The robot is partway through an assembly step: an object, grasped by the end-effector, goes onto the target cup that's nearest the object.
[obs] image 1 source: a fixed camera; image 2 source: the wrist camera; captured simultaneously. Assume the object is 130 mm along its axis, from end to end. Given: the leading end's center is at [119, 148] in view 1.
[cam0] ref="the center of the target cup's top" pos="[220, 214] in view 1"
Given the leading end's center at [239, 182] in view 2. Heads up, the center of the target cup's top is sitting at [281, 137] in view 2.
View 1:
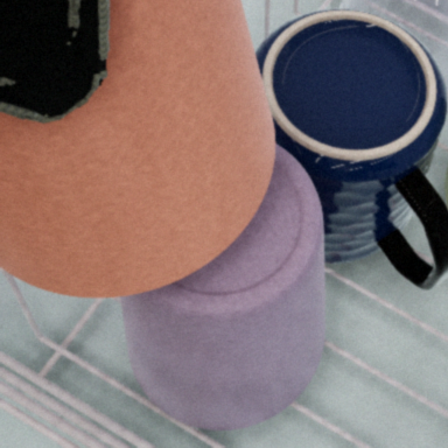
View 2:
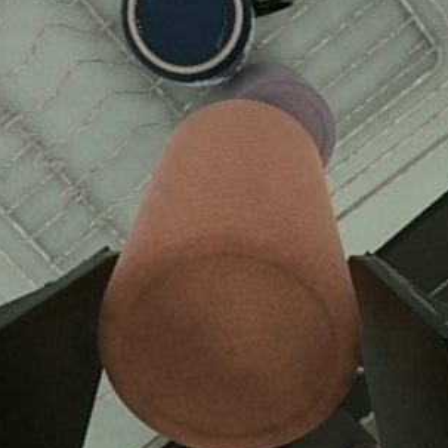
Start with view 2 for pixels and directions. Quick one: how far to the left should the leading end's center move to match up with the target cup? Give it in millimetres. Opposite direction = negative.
-23
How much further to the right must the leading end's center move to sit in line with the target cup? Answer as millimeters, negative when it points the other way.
23
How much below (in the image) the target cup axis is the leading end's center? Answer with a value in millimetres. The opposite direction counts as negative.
22
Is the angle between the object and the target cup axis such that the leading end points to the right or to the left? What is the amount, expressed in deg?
Right, 1°
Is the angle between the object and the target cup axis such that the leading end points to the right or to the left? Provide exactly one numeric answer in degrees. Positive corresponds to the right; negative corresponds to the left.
1
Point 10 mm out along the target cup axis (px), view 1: [219, 200]
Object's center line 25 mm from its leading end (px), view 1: [97, 101]
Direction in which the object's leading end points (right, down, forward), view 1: [-0.07, 0.44, 0.89]
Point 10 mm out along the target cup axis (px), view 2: [283, 140]
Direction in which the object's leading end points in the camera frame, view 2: [0.03, -0.26, 0.96]
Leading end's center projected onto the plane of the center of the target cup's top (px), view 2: [239, 176]
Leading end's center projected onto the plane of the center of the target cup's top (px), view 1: [126, 169]
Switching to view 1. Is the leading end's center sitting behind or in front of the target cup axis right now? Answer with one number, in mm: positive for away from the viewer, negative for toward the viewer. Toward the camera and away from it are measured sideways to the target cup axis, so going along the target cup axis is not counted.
21
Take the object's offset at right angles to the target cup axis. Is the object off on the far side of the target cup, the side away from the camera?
Yes
